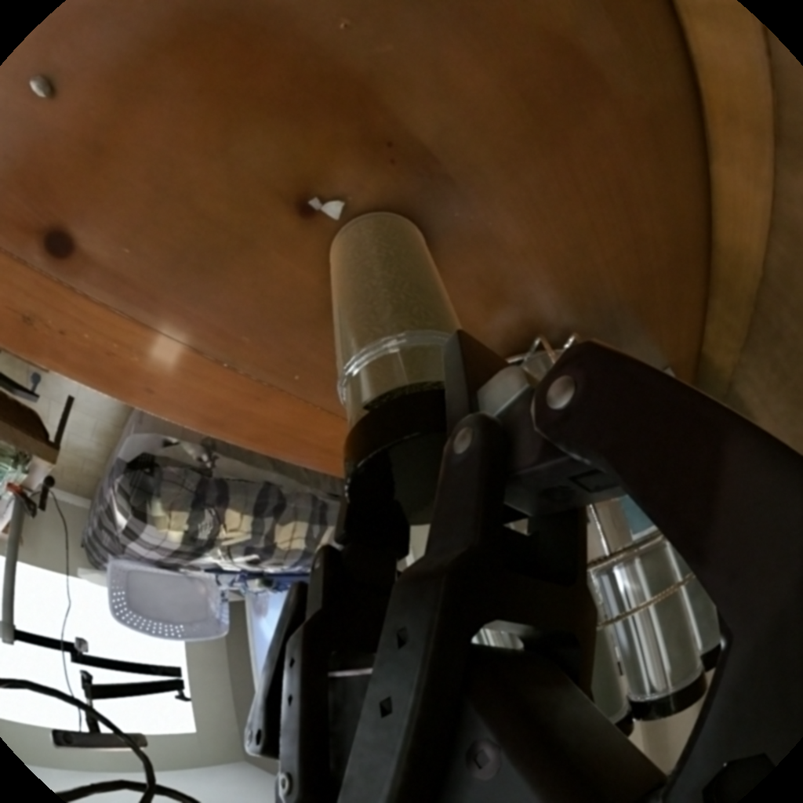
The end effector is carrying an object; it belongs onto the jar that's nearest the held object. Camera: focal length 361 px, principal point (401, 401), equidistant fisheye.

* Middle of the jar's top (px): (417, 421)
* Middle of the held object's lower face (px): (425, 448)
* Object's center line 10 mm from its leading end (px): (432, 479)
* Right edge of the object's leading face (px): (503, 428)
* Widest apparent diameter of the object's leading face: 163 px
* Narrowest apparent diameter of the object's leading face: 99 px
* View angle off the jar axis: 60°
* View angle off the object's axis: 54°
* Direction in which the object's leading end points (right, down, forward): [-0.15, -0.69, 0.70]
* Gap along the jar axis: 9 mm
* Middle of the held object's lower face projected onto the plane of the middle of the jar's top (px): (418, 420)
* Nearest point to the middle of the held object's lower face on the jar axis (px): (424, 449)

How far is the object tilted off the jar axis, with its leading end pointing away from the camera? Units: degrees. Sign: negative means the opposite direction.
+11

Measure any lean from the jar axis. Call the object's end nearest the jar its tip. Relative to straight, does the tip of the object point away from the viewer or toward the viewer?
away
